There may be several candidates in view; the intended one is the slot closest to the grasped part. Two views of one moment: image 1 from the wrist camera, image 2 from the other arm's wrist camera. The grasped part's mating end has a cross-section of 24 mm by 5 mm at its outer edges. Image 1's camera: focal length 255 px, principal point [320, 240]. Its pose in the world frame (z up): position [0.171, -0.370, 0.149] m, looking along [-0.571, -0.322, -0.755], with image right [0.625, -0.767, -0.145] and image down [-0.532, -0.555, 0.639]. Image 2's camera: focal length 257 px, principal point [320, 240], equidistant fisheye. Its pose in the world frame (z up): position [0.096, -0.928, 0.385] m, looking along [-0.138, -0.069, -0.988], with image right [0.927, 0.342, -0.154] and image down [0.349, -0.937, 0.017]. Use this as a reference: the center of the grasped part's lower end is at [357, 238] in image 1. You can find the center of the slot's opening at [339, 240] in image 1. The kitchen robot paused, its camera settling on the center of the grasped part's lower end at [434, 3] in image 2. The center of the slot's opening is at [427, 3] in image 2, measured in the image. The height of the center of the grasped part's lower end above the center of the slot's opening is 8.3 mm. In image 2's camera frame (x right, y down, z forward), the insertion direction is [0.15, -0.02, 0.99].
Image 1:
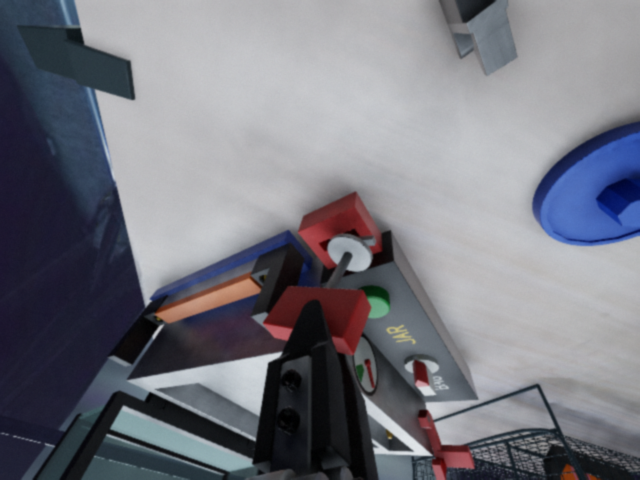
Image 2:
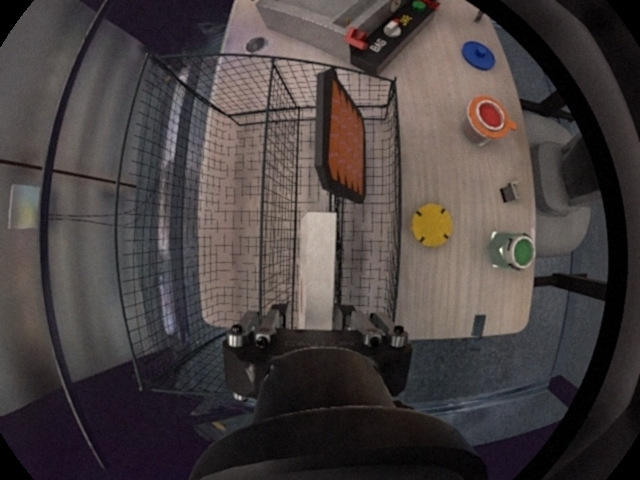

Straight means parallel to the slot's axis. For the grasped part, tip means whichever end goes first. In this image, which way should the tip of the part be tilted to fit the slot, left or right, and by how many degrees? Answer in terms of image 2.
Left, 13 degrees
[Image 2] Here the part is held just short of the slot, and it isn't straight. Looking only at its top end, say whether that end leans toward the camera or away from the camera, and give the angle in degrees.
Away from the camera, 12°
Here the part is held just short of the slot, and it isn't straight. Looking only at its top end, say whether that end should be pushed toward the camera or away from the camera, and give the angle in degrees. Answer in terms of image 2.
Toward the camera, 12°
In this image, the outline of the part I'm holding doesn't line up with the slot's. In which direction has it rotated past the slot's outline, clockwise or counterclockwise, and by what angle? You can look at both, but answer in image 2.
Clockwise, 7°.
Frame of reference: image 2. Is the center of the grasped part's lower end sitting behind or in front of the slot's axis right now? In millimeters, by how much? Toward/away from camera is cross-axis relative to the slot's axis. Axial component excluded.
2 mm in front
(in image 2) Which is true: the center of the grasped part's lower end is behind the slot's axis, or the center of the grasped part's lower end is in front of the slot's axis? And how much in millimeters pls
2 mm in front
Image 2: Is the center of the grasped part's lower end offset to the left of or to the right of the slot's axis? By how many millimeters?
15 mm right
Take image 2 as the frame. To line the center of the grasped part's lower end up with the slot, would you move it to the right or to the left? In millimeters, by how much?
15 mm left
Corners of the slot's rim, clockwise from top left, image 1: [318, 243], [354, 229], [360, 237], [324, 251]
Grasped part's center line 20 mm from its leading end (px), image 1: [345, 261]
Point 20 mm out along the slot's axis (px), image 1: [336, 262]
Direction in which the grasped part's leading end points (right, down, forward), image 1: [0.43, -0.62, 0.65]
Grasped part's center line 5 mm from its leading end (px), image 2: [434, 1]
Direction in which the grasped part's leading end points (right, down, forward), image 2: [0.29, 0.25, 0.92]
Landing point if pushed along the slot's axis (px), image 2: [434, 5]
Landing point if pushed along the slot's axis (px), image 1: [357, 229]
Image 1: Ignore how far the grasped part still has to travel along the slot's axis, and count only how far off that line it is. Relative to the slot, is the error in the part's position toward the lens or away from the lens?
Toward the lens
